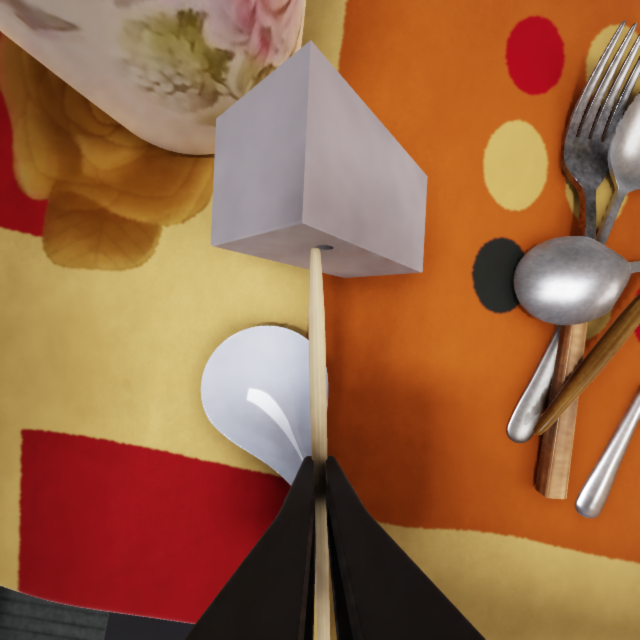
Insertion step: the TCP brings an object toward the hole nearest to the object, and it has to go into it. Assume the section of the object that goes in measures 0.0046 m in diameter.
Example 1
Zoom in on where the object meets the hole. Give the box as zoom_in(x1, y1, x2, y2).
zoom_in(250, 200, 360, 310)
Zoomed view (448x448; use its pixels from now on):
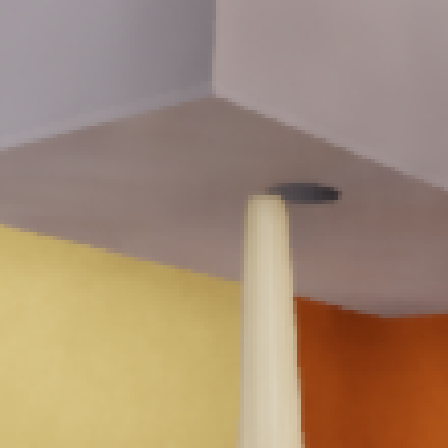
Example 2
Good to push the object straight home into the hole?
No. Swing the object's rear end 4 degrees left and 15 degrees towards the camera, pivoting on its leading end. Shift the object 2.5 mm right and 2.1 mm away from the camera. Then slide it straight in.
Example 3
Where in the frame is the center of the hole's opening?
[303, 193]
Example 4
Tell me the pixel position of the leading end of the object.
[265, 195]
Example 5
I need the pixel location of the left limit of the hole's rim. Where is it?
[265, 191]
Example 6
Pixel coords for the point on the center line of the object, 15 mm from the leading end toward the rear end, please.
[270, 414]
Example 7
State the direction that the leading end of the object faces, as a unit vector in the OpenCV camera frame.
[-0.02, -0.96, -0.27]
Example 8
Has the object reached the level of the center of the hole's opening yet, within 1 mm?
Yes
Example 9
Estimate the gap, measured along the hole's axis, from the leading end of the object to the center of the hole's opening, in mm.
0.8 mm
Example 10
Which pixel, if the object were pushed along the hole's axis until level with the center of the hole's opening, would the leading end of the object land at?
[266, 183]
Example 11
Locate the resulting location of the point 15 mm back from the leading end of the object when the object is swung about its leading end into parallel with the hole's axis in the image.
[254, 418]
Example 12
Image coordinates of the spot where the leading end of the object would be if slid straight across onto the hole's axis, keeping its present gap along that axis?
[302, 205]
